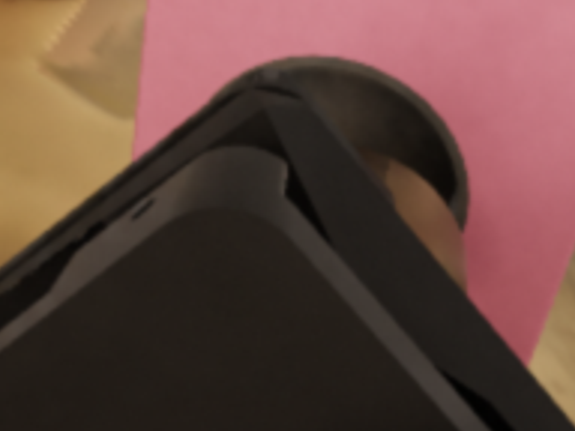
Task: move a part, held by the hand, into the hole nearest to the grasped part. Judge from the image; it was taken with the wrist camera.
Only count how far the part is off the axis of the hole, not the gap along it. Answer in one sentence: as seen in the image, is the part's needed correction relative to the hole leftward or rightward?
Its needed correction is leftward.

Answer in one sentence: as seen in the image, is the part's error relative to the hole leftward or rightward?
Its error is rightward.

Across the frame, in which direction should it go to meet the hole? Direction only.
left

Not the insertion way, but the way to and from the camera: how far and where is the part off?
9 mm too far from the camera

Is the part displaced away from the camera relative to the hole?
Yes

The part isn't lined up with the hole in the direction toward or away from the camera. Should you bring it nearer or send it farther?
Nearer
